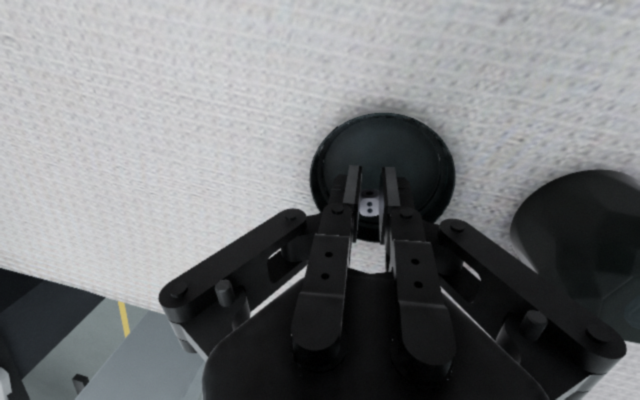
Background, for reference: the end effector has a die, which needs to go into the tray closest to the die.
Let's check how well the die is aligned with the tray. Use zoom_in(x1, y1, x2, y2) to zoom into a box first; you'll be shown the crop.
zoom_in(290, 40, 560, 310)
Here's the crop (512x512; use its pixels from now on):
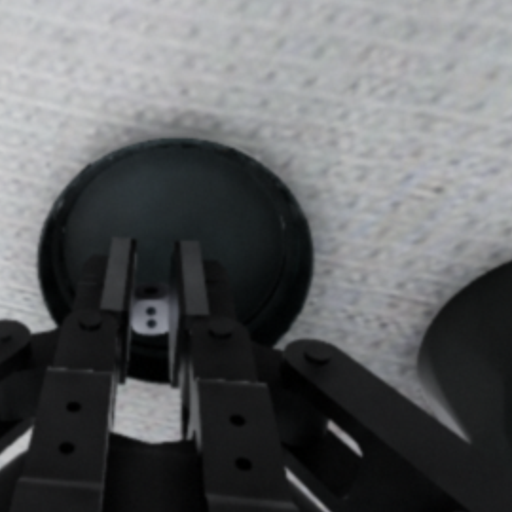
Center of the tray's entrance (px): (169, 275)
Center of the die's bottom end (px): (152, 298)
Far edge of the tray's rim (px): (165, 382)
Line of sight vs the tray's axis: 25.7°
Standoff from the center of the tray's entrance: 3.6 mm
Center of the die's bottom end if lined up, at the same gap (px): (169, 280)
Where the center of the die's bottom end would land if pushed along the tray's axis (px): (152, 293)
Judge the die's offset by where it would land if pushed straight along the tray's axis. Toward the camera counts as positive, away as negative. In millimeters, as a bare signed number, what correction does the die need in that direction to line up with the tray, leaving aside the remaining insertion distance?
6.3
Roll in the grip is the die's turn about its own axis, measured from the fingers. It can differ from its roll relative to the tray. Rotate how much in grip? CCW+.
-5.8°
